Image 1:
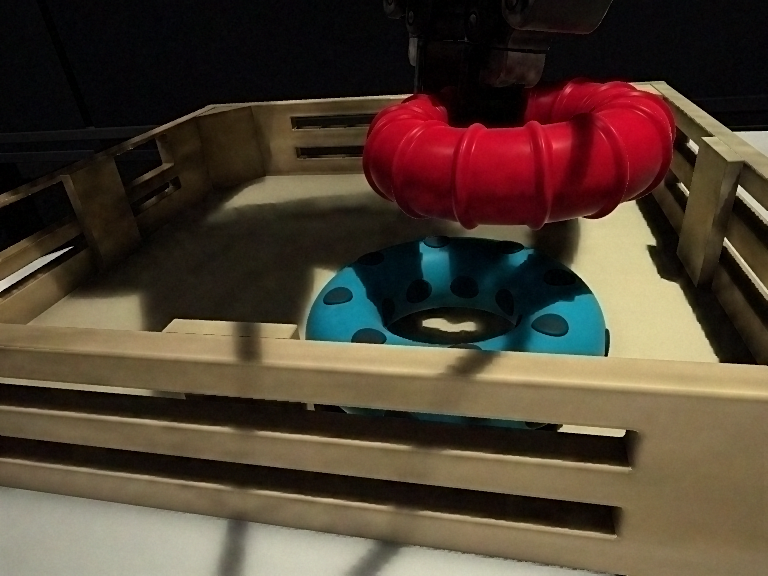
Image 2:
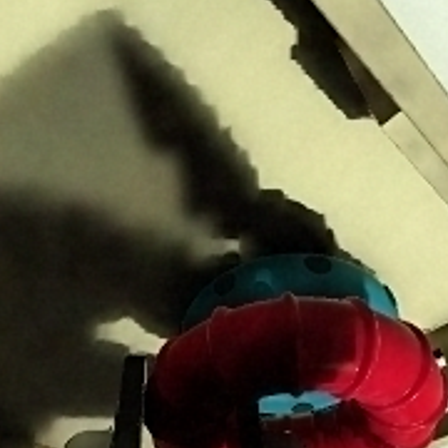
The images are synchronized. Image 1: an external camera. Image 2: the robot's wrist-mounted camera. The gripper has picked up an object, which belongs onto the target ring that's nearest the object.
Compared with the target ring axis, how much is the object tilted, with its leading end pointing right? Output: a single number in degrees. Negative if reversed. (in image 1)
1
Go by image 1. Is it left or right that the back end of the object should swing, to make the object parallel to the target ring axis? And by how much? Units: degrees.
1° right
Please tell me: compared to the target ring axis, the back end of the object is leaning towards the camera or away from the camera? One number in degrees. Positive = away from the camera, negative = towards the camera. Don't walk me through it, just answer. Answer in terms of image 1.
0
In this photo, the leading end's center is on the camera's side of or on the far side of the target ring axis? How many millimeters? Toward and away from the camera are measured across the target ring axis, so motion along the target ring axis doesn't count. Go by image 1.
28 mm to the far side
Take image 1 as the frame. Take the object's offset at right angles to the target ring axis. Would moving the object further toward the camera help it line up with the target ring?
Yes
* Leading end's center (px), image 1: (508, 185)
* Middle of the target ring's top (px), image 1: (448, 284)
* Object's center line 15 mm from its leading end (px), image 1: (509, 141)
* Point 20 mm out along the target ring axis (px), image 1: (446, 226)
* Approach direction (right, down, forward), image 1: [0.09, 0.86, 0.50]
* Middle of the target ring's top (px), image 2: (292, 369)
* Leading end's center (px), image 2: (285, 369)
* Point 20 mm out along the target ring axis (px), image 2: (299, 412)
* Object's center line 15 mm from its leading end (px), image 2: (290, 409)
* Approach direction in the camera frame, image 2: [-0.03, -0.70, 0.71]
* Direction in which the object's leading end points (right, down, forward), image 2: [-0.02, -0.71, 0.70]
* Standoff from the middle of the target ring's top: 22 mm
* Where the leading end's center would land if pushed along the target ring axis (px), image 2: (278, 319)
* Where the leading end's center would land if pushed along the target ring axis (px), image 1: (506, 244)
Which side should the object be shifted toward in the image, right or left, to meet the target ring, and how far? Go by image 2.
Right, 3 mm
